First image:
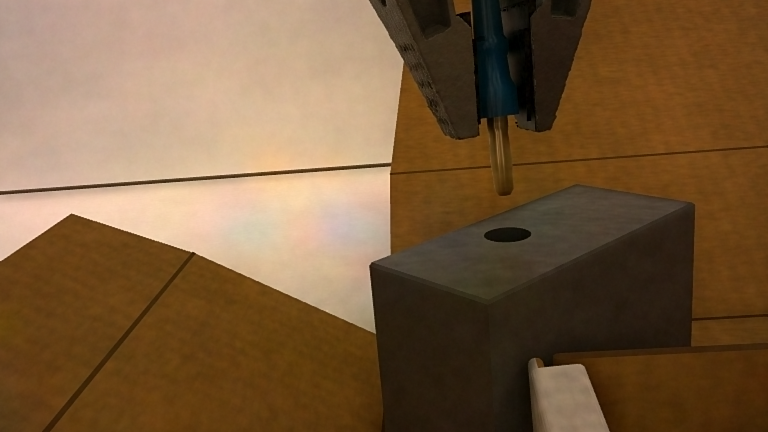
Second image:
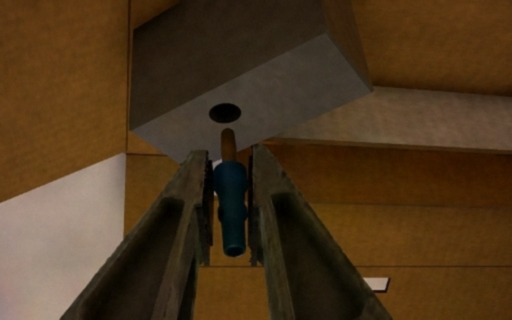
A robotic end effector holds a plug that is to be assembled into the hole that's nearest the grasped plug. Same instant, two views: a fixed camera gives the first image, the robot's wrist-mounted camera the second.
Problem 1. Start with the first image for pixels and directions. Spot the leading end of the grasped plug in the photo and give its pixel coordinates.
[504, 196]
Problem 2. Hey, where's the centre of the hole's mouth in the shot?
[507, 234]
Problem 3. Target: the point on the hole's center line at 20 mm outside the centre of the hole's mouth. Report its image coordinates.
[503, 132]
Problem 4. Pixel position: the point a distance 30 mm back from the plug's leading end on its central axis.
[488, 37]
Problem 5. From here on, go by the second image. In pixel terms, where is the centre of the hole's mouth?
[225, 113]
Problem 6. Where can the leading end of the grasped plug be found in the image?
[227, 130]
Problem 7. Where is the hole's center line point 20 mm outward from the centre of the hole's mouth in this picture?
[229, 174]
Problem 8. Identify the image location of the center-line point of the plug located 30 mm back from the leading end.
[232, 219]
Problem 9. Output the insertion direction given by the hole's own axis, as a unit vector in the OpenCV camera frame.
[-0.08, -0.83, 0.55]
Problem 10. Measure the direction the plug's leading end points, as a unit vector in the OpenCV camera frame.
[-0.08, -0.72, 0.69]
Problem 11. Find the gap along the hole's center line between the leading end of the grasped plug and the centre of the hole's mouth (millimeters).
7.2 mm
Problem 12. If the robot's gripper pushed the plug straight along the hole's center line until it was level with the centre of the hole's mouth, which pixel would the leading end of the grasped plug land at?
[226, 109]
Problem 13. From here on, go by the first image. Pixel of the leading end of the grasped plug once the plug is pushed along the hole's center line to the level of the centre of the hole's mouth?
[506, 231]
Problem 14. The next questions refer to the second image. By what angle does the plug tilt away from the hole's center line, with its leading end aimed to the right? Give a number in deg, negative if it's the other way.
0
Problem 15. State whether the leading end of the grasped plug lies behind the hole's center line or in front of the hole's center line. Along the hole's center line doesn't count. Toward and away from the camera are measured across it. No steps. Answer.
in front
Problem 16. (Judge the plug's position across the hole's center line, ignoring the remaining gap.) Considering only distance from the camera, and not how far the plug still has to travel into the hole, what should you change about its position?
Move it farther from the camera
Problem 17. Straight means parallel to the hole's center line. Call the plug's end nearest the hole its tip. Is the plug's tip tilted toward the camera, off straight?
No.
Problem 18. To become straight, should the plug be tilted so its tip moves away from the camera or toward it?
It should be tilted so its tip moves toward the camera.
